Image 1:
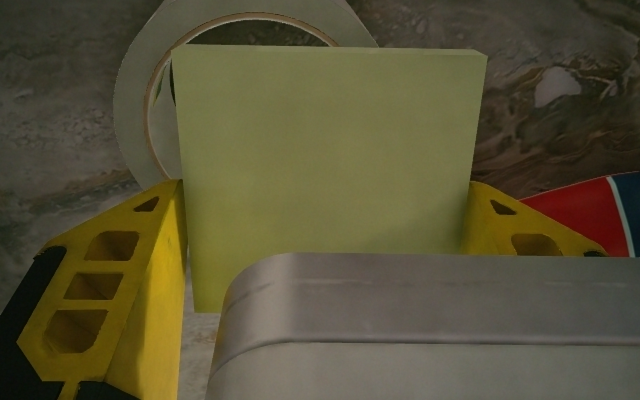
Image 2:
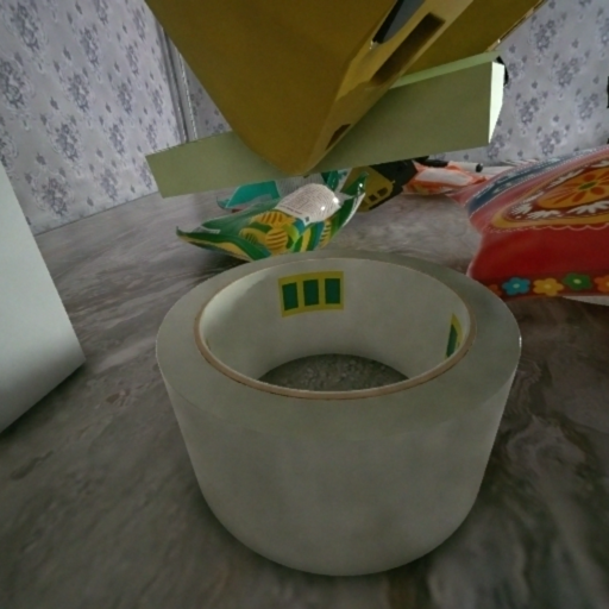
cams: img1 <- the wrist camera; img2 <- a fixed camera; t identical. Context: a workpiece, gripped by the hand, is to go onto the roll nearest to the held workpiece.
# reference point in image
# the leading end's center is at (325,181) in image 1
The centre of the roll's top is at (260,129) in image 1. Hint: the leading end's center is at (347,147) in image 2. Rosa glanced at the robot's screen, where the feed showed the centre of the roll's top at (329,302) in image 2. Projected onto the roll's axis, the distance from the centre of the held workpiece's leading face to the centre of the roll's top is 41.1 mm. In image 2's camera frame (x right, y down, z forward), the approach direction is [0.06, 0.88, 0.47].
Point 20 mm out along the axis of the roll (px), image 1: (260,155)
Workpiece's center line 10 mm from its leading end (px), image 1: (326,195)
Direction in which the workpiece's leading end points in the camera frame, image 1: [-0.02, -0.40, 0.91]
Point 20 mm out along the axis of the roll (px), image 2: (327,238)
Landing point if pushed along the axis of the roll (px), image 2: (347,278)
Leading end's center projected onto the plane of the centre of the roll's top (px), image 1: (312,124)

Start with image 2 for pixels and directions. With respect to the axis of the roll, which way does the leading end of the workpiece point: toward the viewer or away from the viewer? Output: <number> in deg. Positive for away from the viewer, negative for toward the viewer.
1.6

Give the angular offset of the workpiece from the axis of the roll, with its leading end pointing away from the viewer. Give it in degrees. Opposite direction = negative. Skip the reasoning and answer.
1.6

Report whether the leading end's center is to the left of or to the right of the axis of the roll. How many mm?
Right, 5.7 mm

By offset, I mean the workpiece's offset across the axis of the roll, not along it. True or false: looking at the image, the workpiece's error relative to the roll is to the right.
True

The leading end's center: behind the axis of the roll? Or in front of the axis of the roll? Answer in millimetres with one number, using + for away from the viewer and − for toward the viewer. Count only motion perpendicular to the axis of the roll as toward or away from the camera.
17.8

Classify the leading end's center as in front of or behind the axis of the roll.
Behind

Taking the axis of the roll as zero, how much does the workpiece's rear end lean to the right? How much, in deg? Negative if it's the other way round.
-9.1

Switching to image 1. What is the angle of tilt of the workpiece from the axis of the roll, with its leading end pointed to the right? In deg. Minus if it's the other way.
4.2

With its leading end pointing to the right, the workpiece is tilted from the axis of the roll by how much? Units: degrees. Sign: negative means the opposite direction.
4.2
